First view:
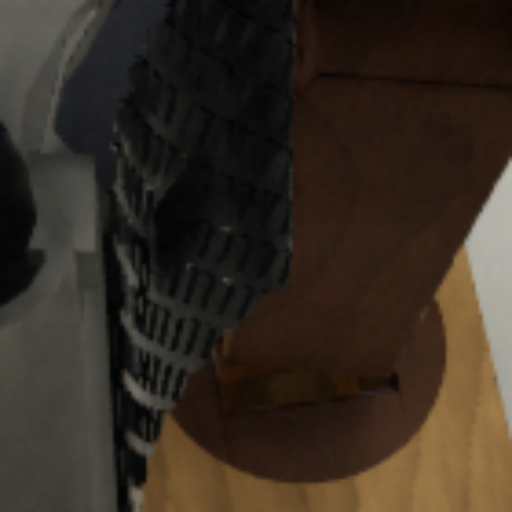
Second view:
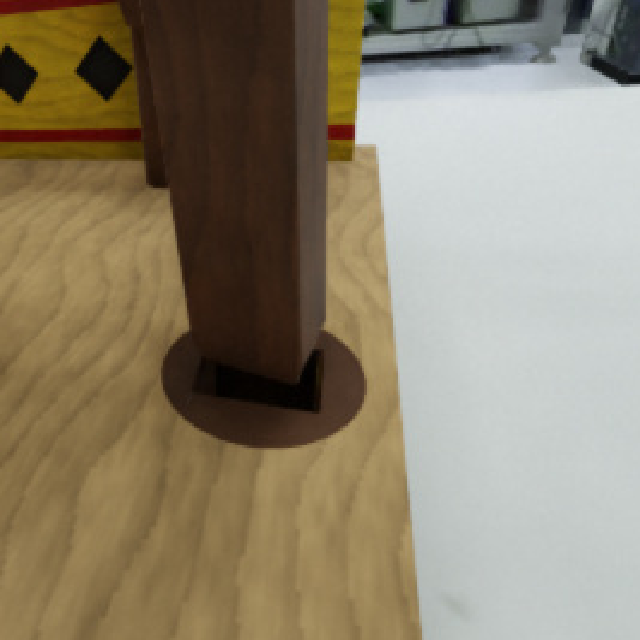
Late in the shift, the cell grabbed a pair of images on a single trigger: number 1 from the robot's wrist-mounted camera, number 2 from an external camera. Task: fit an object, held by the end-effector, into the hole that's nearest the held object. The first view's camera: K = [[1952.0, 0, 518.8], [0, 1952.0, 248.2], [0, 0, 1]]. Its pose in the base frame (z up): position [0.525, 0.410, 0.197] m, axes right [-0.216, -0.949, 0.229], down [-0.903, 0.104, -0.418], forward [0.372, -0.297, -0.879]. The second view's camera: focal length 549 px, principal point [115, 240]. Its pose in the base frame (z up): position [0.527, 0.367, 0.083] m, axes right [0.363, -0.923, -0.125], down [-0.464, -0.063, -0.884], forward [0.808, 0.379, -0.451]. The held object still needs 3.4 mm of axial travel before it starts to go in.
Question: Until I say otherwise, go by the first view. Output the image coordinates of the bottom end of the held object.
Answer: [305, 326]
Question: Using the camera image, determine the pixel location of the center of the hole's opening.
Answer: [299, 339]
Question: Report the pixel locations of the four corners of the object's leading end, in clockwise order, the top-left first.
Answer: [234, 271], [380, 283], [376, 381], [227, 370]
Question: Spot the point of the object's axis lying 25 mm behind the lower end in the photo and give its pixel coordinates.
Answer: [341, 232]
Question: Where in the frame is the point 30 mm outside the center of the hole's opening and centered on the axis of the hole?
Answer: [348, 197]
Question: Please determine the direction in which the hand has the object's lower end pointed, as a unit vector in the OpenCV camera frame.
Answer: [-0.21, 0.34, 0.92]
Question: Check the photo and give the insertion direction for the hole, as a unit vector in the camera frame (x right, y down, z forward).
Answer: [-0.23, 0.42, 0.88]
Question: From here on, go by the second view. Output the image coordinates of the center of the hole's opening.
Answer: [259, 370]
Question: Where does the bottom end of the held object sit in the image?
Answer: [259, 351]
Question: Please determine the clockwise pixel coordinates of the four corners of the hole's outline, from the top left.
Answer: [213, 337], [320, 351], [315, 410], [194, 389]
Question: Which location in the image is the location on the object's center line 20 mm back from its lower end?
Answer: [250, 229]
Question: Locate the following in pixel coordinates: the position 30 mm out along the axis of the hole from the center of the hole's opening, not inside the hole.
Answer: [257, 172]
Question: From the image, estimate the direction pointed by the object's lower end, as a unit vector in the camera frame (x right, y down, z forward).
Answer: [0.19, 0.84, 0.51]
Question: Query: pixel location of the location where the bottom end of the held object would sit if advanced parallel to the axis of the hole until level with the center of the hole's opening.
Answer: [259, 370]
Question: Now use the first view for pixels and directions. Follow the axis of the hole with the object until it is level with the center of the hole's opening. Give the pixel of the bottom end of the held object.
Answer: [300, 339]
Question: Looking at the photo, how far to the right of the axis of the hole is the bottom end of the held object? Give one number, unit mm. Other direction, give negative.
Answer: 0
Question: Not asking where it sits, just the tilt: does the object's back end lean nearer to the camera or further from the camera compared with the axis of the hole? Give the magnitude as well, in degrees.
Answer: 5° nearer
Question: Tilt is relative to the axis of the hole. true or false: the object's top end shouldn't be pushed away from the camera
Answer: false
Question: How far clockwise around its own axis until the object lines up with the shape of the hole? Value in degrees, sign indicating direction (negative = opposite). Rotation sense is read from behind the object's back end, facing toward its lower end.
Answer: -12
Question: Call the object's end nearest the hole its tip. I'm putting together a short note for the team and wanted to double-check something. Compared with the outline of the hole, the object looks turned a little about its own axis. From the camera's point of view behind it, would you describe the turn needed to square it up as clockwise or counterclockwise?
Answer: Counterclockwise
